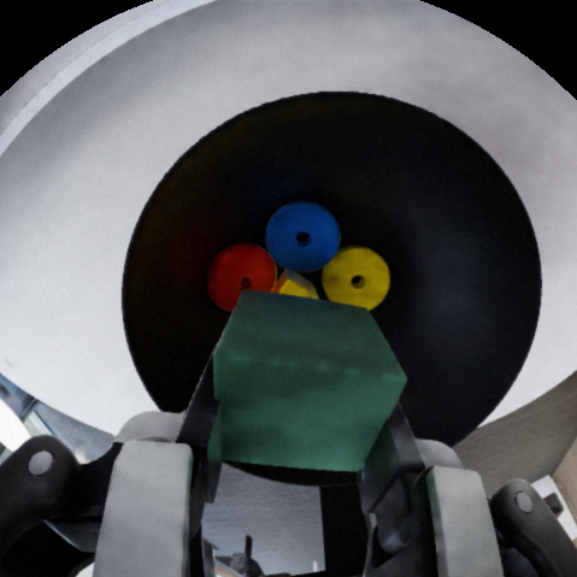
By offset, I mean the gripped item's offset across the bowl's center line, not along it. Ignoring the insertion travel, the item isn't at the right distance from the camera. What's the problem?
It's too close to the camera.
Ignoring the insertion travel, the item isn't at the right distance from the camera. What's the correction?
Move it farther from the camera.
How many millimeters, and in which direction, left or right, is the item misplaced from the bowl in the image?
18.4 mm, left
